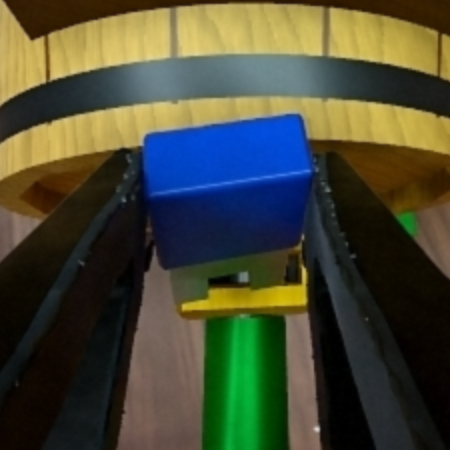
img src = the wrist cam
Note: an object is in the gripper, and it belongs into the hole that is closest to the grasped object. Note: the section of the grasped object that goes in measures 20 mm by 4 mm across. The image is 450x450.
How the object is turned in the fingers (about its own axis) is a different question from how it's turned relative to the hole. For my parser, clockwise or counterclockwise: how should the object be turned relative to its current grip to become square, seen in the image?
clockwise
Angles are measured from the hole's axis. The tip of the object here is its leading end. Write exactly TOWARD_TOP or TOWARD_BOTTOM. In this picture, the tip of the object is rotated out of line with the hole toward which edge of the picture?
TOWARD_BOTTOM
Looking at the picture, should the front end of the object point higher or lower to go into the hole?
higher
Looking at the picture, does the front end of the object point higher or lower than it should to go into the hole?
lower
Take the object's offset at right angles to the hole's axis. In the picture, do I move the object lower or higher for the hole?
Move it higher in the picture.
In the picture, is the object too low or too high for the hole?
It's too low in the picture.
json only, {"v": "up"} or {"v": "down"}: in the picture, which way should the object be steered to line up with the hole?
{"v": "up"}
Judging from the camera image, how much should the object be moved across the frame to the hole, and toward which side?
3.4 mm toward the right
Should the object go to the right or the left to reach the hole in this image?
The right
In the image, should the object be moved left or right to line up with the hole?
Right
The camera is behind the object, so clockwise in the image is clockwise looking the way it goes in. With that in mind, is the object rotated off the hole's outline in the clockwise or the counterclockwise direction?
It's rotated off in the counterclockwise direction.
